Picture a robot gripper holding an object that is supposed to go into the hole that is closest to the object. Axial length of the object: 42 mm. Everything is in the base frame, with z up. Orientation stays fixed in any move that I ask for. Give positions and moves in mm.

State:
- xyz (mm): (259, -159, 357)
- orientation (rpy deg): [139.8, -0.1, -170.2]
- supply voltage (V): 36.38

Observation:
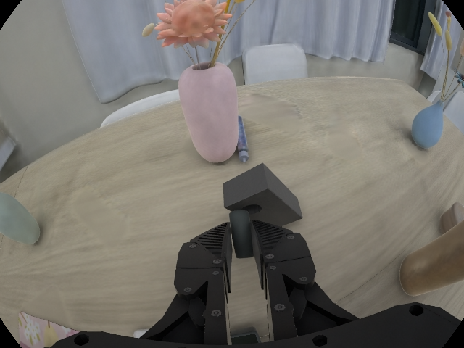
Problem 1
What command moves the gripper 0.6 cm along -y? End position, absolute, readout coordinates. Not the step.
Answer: (259, -165, 357)

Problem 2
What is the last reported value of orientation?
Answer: [139.8, -0.1, -170.2]
